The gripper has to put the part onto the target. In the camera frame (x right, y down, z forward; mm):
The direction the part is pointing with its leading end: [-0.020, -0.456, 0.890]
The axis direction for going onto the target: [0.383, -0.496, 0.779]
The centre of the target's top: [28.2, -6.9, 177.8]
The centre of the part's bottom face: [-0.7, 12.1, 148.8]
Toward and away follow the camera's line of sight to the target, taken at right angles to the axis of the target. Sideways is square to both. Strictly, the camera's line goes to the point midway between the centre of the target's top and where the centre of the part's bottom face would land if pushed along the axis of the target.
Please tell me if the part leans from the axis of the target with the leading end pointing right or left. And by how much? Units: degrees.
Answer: Left, 19 degrees
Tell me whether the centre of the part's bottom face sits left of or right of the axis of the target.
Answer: Left
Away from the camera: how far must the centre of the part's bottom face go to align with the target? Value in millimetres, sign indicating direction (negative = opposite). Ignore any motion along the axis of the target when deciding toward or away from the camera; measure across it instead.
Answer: -5.8
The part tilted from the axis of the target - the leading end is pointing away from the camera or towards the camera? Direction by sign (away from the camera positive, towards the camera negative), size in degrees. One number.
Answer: 15
